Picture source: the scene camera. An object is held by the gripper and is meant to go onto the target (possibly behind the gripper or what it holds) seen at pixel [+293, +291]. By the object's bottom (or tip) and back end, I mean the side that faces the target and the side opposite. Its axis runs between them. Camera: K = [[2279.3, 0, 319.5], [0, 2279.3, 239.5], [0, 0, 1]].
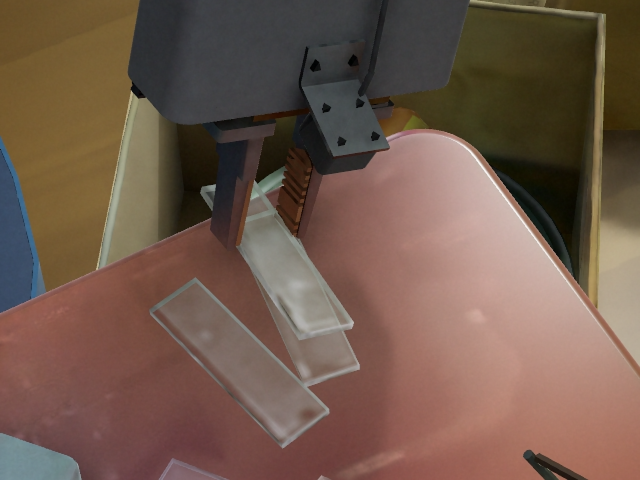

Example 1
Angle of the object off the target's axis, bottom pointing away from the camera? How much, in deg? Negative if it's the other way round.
-11
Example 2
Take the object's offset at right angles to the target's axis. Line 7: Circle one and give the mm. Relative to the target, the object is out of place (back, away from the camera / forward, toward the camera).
Back, away from the camera, 3.3 mm
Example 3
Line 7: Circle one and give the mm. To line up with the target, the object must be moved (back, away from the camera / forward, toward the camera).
Forward, toward the camera, 3.3 mm
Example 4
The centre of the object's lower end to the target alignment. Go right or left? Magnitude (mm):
Right, 7.3 mm
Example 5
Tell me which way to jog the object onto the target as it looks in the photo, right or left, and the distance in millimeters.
Right, 7.3 millimeters
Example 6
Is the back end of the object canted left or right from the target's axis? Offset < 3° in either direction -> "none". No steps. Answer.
Right
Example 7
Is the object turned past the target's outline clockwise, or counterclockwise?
counterclockwise
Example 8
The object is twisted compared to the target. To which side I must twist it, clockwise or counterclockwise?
Clockwise
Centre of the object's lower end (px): (274, 259)
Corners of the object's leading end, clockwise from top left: (199, 192), (251, 184), (352, 329), (299, 340)
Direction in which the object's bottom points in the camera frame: [-0.25, 0.73, 0.64]
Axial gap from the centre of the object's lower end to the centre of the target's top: 20.2 mm
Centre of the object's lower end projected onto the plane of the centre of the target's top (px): (276, 286)
